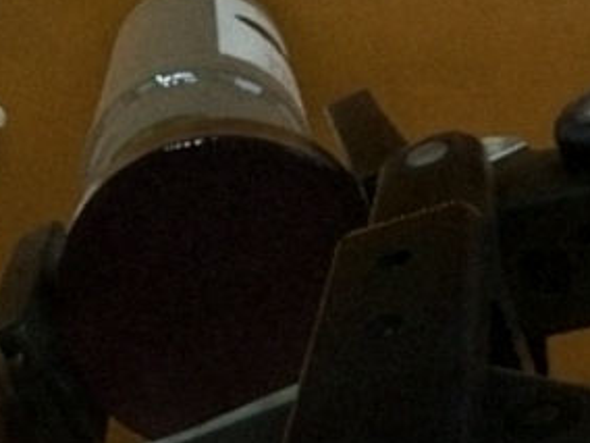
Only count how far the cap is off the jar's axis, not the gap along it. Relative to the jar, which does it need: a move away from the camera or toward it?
away

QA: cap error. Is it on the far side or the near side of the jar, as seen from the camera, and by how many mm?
Near side, 4 mm

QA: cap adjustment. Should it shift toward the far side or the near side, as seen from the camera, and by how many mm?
Far side, 4 mm

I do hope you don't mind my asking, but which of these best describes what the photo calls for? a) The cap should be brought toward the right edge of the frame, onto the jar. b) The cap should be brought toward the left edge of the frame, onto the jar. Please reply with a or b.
b

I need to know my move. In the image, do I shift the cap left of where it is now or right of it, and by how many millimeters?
Left of it, 4 mm

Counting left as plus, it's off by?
-4 mm

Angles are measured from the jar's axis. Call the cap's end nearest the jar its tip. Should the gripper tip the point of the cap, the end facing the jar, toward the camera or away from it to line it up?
Toward the camera

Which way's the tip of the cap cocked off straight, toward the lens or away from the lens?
Away

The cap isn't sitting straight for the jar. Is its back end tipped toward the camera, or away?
Toward
